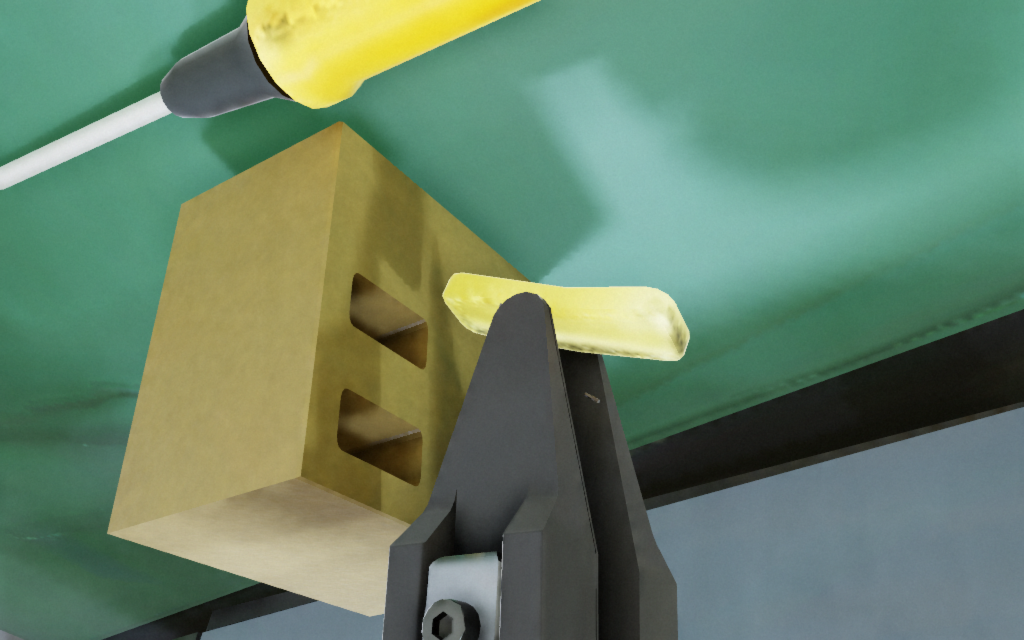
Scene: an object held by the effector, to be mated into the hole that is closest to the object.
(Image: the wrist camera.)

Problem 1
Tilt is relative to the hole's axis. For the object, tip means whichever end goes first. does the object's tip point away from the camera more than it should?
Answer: yes

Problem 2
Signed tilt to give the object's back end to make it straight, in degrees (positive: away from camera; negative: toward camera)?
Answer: +9°

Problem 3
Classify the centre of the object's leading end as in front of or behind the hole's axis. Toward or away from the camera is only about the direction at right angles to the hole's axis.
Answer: behind

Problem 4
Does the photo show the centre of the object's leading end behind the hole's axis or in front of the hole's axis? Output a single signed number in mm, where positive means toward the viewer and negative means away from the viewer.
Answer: -2.3

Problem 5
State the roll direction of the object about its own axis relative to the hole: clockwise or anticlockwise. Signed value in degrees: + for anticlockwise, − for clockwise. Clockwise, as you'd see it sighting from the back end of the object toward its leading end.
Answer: -6

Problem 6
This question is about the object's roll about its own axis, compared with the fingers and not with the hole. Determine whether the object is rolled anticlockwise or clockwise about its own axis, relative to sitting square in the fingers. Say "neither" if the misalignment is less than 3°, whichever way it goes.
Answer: clockwise
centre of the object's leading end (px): (456, 303)
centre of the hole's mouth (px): (390, 322)
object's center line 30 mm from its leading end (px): (643, 326)
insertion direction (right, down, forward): [-0.83, 0.29, 0.47]
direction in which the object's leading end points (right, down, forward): [-0.83, -0.11, 0.54]
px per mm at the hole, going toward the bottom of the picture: 6.8
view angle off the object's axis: 54°
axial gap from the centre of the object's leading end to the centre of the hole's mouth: 10.4 mm
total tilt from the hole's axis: 24°
